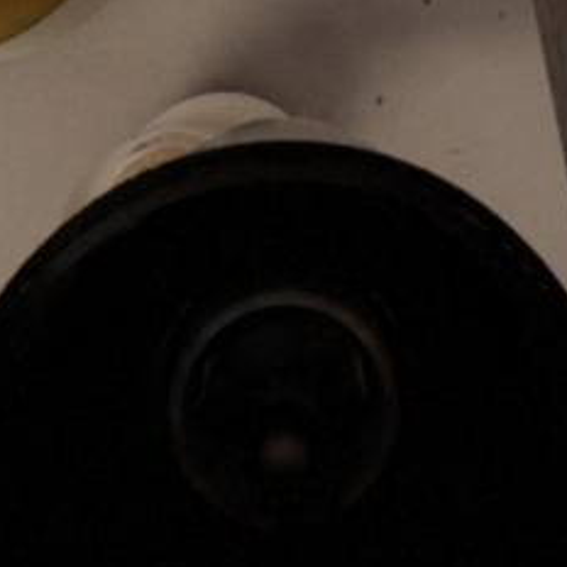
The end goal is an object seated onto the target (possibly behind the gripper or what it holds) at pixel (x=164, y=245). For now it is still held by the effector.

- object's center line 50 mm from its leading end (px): (284, 465)
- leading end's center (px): (283, 252)
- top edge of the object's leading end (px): (284, 116)
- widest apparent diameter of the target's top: 240 px
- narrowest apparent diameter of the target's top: 217 px
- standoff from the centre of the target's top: 5 mm
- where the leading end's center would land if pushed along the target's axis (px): (284, 246)
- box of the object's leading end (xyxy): [149, 116, 416, 392]
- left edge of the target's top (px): (54, 245)
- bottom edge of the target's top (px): (158, 371)

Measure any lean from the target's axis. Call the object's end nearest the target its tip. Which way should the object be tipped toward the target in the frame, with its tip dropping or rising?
dropping

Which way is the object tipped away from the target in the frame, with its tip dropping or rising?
rising
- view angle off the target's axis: 15 degrees

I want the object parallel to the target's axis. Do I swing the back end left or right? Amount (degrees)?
left, 2 degrees

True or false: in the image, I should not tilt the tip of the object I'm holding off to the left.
True
